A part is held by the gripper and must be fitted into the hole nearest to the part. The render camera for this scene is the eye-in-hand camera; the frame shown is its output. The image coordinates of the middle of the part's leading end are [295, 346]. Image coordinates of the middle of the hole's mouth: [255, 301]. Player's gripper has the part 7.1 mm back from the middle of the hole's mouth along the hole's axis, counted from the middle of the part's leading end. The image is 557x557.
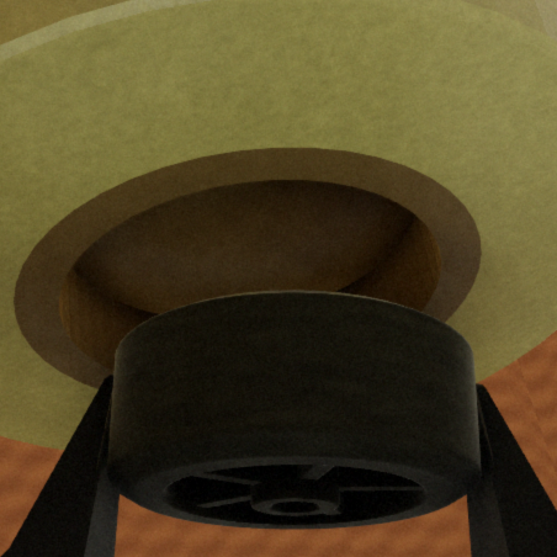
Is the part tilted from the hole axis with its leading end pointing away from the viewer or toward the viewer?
toward
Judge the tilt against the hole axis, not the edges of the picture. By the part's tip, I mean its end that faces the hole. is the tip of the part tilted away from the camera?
no
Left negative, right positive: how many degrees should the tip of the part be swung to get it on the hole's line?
-9°
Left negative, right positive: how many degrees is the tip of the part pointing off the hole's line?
9°
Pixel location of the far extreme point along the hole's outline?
[271, 384]
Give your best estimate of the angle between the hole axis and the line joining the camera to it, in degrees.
59 degrees
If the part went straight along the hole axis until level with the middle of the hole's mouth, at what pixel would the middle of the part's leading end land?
[286, 295]
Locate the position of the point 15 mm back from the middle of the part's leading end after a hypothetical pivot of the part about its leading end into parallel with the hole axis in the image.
[316, 465]
